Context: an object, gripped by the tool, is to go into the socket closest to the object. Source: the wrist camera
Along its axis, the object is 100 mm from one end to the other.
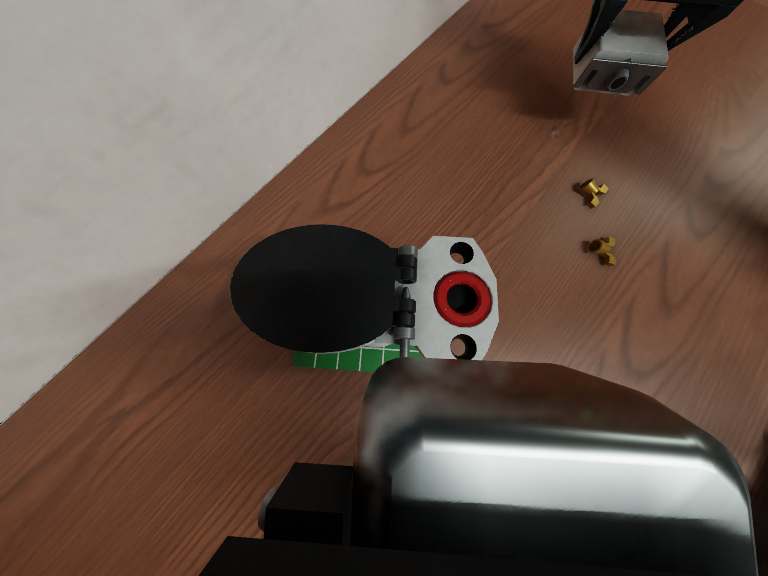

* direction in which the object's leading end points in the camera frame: [0.05, -0.97, 0.24]
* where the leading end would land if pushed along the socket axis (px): [406, 282]
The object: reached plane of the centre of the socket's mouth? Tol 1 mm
no
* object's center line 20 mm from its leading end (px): [405, 317]
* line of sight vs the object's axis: 75.4°
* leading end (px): [406, 286]
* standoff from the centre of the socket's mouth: 2.9 mm
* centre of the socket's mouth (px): [406, 281]
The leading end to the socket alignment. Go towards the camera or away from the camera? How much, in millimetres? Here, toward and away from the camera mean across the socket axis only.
Unclear from this view: probably between 5.0 mm towards and 6.0 mm away. I'd look again from closer, or from another side.
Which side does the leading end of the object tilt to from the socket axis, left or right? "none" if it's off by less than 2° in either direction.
none
